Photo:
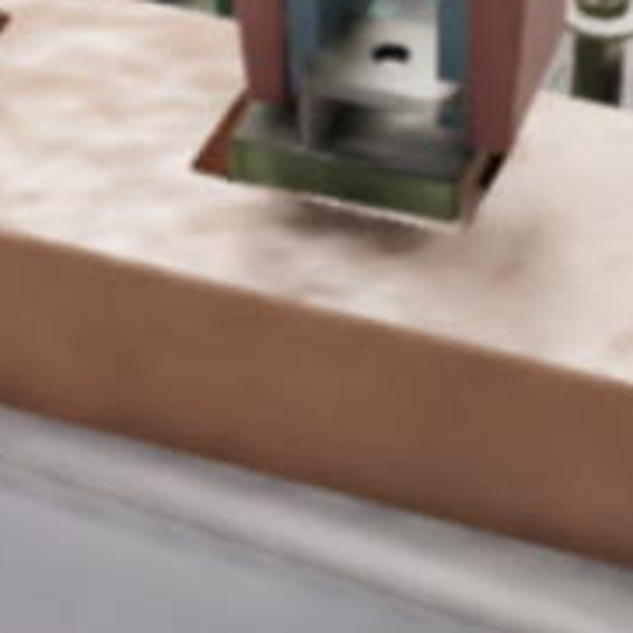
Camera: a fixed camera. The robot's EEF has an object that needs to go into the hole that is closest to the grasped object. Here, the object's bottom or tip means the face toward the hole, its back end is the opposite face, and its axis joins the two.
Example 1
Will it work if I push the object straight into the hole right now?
Not yet. Twist the object 3° clockwise, as seen from its back end. Shift the object 9 mm away from the camera. Then guide it straight in.

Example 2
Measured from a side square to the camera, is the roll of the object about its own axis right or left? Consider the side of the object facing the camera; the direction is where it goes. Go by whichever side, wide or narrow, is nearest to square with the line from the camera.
Left

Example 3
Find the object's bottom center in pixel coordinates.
x=361, y=164

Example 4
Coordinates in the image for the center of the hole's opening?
x=355, y=151

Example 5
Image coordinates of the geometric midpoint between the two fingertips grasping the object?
x=407, y=39

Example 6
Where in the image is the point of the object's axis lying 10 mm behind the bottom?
x=362, y=80

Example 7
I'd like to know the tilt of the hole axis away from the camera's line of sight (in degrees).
54

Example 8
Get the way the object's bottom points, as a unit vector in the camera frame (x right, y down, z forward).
[-0.05, 0.80, 0.60]

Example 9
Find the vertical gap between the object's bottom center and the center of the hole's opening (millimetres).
5

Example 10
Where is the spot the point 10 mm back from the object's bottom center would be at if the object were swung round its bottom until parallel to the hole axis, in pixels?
x=363, y=81

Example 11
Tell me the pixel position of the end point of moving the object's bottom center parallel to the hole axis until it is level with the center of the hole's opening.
x=360, y=202
